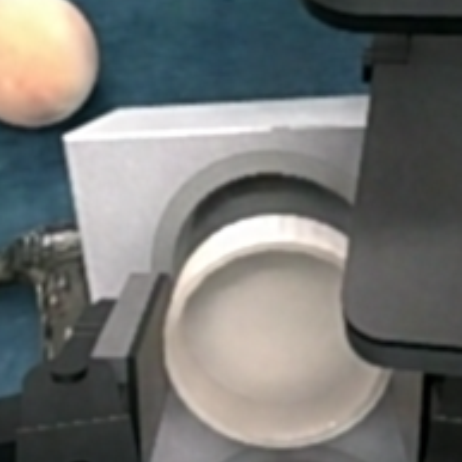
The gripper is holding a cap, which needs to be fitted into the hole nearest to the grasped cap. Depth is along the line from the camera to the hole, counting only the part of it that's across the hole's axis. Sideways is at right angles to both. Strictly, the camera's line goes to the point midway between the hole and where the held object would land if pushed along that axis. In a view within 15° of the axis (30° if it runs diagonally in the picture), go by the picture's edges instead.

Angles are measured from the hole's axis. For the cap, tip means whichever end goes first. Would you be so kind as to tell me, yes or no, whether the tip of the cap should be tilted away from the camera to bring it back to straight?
No

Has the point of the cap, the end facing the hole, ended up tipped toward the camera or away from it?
Away from it

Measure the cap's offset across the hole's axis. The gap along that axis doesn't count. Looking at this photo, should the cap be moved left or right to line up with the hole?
It should be moved left.

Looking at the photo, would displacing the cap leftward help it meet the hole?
Yes

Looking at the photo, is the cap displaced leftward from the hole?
No

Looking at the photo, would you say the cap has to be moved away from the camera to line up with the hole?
No

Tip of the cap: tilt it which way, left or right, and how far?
10.6° to the right

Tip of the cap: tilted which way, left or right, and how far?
10.6° to the left

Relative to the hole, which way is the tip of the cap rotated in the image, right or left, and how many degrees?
Left, 10.6 degrees
